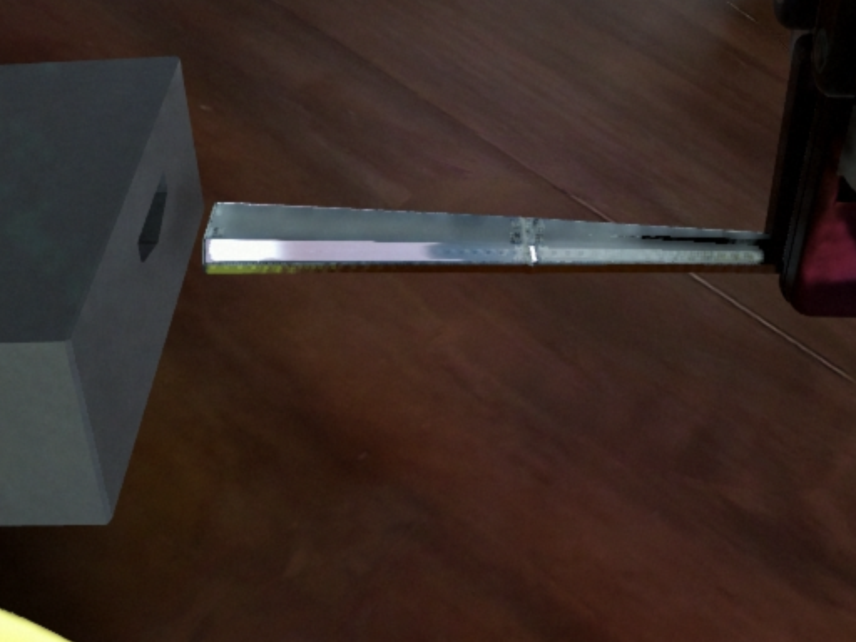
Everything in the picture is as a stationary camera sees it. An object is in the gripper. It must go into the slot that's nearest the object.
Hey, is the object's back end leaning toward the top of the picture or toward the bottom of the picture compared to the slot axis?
Down

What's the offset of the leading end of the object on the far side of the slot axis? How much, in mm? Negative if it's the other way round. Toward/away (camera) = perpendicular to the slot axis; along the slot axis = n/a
-1

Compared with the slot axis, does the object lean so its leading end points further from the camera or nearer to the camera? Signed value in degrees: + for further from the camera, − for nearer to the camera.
-5

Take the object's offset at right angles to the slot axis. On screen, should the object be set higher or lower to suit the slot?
higher

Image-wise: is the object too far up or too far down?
Too far down
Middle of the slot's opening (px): (154, 222)
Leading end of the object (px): (203, 240)
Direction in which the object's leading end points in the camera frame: [-1.00, -0.01, 0.04]
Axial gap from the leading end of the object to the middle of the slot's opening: 8 mm
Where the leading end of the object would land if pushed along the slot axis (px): (153, 242)
